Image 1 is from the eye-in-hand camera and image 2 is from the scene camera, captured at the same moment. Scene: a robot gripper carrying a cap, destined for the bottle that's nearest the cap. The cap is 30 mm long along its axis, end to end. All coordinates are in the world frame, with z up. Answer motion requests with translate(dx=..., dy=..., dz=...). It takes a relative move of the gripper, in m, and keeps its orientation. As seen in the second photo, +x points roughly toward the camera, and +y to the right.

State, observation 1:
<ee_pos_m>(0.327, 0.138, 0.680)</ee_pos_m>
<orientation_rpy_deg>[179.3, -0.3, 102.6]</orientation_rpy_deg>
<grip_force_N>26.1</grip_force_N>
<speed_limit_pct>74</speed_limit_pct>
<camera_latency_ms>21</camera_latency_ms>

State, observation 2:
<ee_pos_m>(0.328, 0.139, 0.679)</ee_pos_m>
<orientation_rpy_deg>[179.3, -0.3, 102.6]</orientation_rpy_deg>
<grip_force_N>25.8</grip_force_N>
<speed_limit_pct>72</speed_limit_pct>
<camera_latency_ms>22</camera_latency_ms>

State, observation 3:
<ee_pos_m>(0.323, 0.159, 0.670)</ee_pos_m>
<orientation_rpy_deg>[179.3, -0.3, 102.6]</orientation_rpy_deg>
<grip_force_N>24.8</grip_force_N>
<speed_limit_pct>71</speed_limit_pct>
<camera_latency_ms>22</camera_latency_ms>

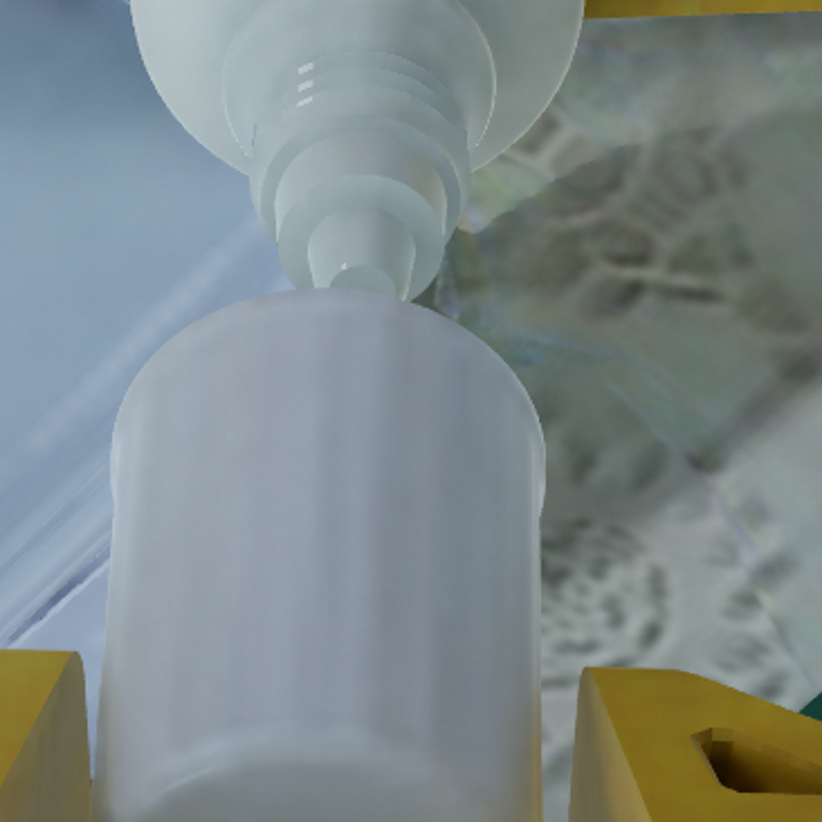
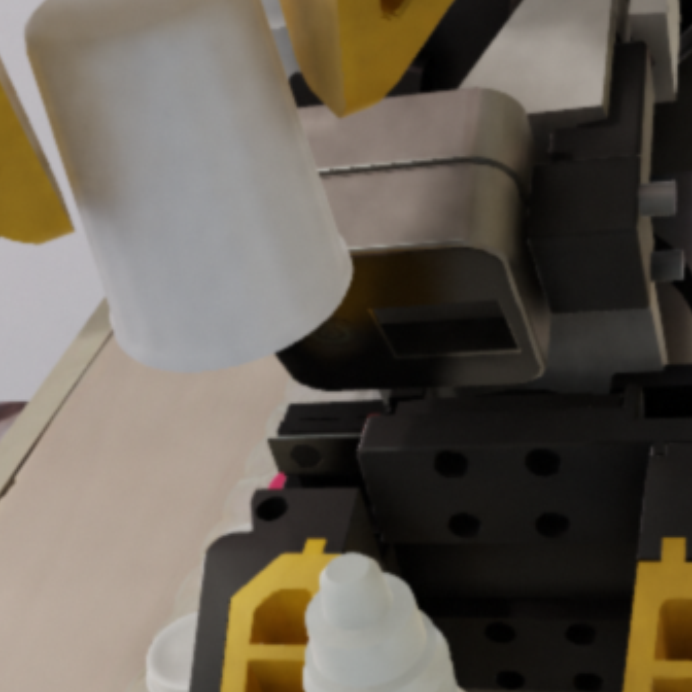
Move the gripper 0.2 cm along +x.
translate(dx=0.002, dy=0.000, dz=0.000)

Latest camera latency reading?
22 ms

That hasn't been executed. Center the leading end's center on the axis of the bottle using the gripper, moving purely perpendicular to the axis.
translate(dx=0.008, dy=0.004, dz=0.000)
